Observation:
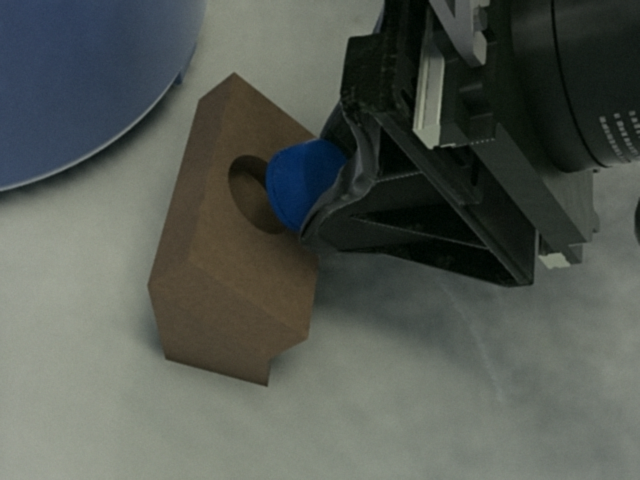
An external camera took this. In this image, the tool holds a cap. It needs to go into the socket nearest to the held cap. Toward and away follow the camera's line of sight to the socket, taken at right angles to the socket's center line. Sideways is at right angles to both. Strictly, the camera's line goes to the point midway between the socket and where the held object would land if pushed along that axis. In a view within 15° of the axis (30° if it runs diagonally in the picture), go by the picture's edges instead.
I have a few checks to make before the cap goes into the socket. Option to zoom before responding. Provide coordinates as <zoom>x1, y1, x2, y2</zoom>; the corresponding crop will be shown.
<zoom>190, 110, 370, 290</zoom>
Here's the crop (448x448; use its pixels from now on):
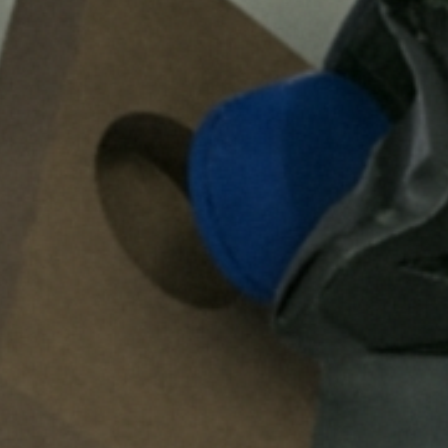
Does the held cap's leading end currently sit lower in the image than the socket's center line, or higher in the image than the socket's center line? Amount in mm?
5 mm lower
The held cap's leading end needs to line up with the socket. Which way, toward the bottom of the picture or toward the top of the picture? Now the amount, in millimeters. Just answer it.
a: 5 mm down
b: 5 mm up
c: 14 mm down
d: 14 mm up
b
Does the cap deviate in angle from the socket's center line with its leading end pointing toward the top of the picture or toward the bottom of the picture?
Up
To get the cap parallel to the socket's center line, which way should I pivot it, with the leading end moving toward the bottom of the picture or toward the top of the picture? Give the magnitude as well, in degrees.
12° down
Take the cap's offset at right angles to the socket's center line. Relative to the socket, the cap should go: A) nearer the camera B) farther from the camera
A
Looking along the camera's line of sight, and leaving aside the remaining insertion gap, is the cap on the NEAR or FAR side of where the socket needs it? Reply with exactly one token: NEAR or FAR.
FAR
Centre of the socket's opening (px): (179, 209)
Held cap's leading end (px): (261, 201)
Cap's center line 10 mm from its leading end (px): (317, 183)
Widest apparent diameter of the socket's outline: 220 px
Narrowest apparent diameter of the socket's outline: 134 px
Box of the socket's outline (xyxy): [94, 112, 260, 309]
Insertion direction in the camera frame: [-0.69, 0.41, 0.59]
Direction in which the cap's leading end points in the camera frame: [-0.76, 0.20, 0.61]
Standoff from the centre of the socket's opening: 9 mm
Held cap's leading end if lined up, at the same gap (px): (223, 180)
